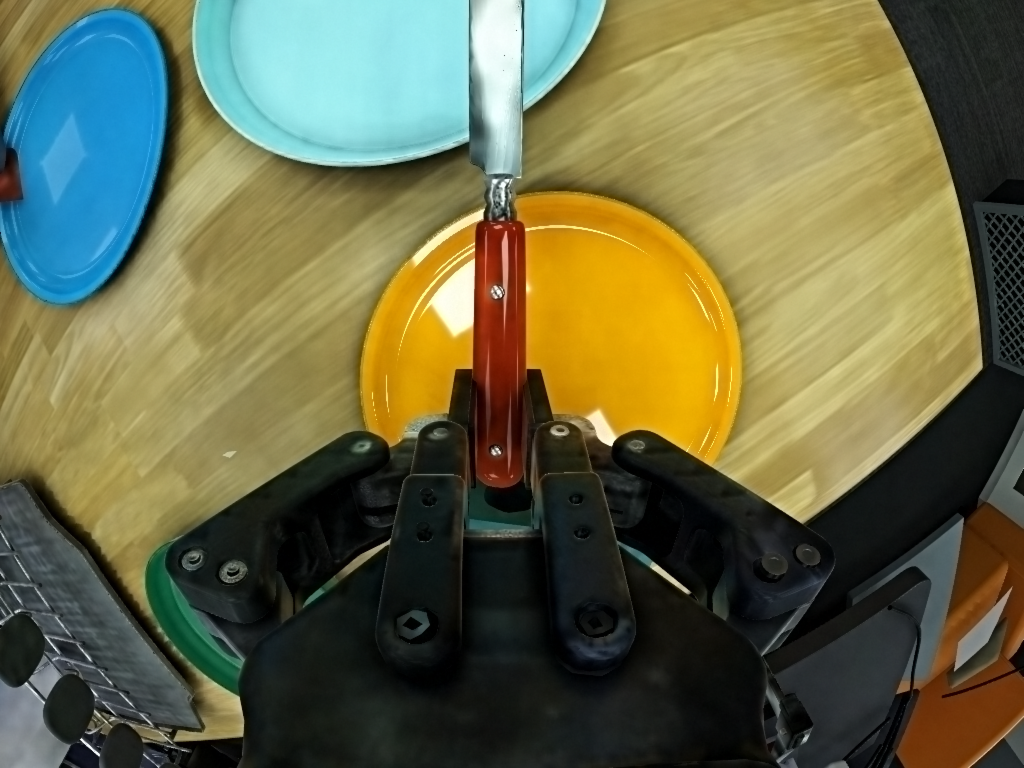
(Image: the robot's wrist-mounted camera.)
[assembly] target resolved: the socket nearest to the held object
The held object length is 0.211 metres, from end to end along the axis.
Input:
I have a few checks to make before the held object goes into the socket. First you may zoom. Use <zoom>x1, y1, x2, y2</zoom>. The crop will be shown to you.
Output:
<zoom>380, 330, 640, 590</zoom>
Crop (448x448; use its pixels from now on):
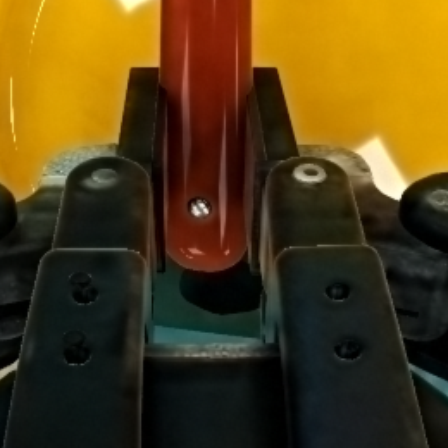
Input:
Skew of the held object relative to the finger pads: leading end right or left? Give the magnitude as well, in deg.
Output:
Right, 1 deg
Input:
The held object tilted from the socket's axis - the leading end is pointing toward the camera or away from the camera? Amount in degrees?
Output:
Toward, 16 deg
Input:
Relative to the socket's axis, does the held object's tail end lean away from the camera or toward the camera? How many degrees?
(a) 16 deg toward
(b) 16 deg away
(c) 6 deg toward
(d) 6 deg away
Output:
b
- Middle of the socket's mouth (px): (225, 285)
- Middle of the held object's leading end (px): (205, 266)
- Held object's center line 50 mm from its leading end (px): (205, 23)
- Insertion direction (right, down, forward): [-0.01, 0.81, 0.59]
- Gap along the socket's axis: 0.006 m
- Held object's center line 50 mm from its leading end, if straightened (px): (203, 57)
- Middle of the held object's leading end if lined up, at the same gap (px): (225, 266)
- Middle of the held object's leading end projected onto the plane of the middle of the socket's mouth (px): (206, 285)
